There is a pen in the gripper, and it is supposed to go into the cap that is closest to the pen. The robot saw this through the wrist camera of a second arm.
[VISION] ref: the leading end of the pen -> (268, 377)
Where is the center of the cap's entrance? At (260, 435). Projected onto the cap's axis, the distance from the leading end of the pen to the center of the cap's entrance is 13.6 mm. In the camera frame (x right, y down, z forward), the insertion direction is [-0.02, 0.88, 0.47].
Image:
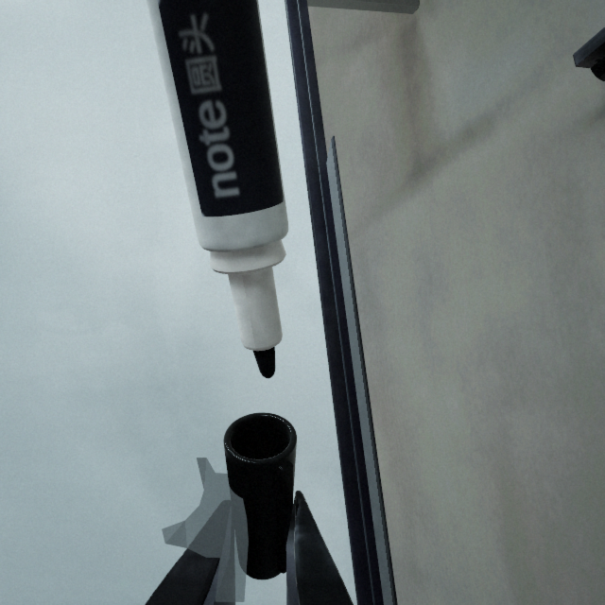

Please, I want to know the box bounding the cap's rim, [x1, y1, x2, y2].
[230, 415, 290, 458]

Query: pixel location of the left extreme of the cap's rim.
(229, 436)

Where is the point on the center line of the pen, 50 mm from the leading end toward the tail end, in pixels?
(217, 82)

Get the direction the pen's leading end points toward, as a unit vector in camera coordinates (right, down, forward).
[0.12, 0.92, 0.38]

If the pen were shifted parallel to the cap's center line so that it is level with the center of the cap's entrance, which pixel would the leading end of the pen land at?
(269, 433)

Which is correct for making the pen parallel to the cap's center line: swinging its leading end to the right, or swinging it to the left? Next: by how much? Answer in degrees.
Left, 8°

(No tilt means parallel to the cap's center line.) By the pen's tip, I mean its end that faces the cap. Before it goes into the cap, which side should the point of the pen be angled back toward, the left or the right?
It should be angled back toward the left.

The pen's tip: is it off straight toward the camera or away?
Toward, by 6°.

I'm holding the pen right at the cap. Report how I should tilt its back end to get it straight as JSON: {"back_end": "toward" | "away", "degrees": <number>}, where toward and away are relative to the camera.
{"back_end": "toward", "degrees": 6}

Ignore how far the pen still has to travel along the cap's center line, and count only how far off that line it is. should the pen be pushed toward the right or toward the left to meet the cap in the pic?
toward the left

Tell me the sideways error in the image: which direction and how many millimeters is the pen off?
Right, 2 mm

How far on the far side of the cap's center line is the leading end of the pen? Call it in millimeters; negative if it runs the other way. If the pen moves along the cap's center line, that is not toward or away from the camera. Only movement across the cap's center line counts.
0
